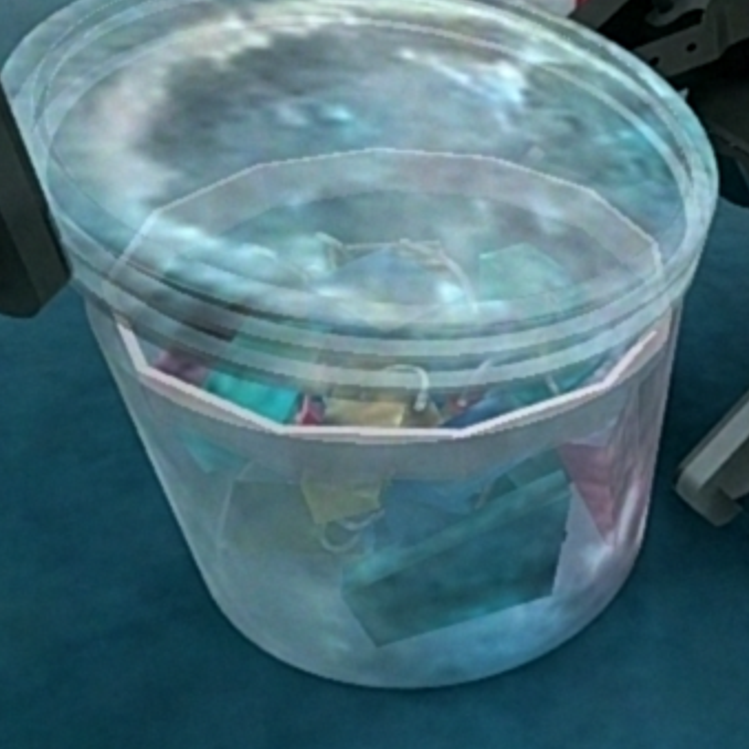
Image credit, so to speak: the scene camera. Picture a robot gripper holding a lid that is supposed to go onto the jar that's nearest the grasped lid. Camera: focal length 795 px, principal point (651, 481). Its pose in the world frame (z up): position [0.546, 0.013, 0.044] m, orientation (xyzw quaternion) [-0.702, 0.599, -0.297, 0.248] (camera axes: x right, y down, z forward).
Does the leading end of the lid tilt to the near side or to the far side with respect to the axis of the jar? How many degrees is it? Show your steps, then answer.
If it were straight, the lid would be seen about 65° from end-on
It's seen about 58° from end-on
Its rear end leans 65 - 58 = 7° to the near side, so its leading end points to the far side
=> 7° to the far side
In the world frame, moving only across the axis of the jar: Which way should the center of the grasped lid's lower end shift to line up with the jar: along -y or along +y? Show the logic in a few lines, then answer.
Move right ≈ 0.0 mm, along [0.36, -0.93, 0.00]
Move to the far side ≈ -1.9 mm, along [0.93, 0.36, 0.00]
y: 0.0 × -0.93 + -1.9 × 0.36 = -0.7 mm
=> -y
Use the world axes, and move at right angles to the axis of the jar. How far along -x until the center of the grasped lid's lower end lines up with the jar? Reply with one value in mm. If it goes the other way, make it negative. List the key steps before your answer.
Move right ≈ 0.0 mm, along [0.36, -0.93, 0.00]
Move to the far side ≈ -1.9 mm, along [0.93, 0.36, 0.00]
x: 0.0 × 0.36 + -1.9 × 0.93 = -1.8 mm
=> 1.8
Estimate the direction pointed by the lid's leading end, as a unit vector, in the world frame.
[0.09, 0.11, -0.99]
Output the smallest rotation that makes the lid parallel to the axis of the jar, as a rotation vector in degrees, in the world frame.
[-6, 5, 0]
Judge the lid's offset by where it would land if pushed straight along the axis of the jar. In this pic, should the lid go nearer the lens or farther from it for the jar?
Nearer
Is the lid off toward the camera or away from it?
away
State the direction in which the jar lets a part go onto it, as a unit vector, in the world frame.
[0.00, 0.00, -1.00]
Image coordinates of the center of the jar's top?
(409, 261)
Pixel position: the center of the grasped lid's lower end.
(401, 177)
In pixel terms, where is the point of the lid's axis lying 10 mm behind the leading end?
(399, 118)
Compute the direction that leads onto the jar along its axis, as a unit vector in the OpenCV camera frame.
[-0.12, 0.70, 0.70]
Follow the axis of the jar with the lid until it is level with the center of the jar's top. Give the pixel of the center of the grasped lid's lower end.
(409, 256)
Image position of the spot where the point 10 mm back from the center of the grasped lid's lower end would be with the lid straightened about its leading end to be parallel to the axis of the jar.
(394, 114)
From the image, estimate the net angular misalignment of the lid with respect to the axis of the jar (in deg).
8
